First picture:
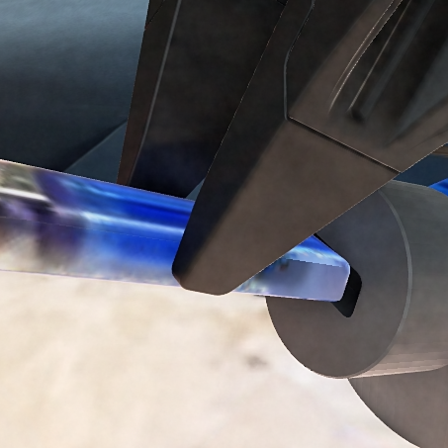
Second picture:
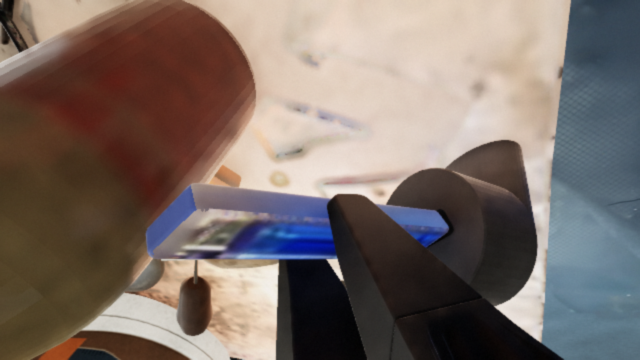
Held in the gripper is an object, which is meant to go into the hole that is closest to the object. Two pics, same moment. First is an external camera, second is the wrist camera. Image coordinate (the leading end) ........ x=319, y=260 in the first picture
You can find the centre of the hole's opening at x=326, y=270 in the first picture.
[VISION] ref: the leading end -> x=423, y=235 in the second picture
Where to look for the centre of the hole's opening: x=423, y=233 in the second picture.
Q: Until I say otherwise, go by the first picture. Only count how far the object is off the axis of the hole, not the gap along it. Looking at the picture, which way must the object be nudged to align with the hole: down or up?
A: Down

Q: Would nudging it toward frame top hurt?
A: Yes

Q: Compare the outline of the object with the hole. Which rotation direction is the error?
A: Counterclockwise

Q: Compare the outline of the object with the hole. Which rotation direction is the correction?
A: Clockwise

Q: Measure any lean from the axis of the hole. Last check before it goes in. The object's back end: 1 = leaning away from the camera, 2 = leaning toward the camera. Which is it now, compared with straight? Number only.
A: 2

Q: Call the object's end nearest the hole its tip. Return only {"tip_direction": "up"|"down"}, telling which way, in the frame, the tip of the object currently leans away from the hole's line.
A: {"tip_direction": "down"}

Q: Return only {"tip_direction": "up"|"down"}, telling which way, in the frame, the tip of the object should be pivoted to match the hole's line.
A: {"tip_direction": "up"}

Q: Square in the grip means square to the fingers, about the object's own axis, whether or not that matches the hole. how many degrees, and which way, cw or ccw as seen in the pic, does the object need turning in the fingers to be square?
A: 2° cw

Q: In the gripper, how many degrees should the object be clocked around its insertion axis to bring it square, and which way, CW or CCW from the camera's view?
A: 2° CW
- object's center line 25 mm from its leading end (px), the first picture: x=234, y=247
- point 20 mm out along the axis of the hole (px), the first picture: x=256, y=266
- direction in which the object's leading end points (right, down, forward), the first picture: [0.76, 0.24, 0.61]
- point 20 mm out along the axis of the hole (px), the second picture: x=379, y=225
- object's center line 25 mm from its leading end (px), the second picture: x=365, y=232
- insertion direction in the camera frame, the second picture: [0.82, 0.20, 0.53]
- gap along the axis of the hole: 2 mm
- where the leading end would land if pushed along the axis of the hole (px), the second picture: x=428, y=236
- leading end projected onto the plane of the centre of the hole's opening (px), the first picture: x=325, y=260
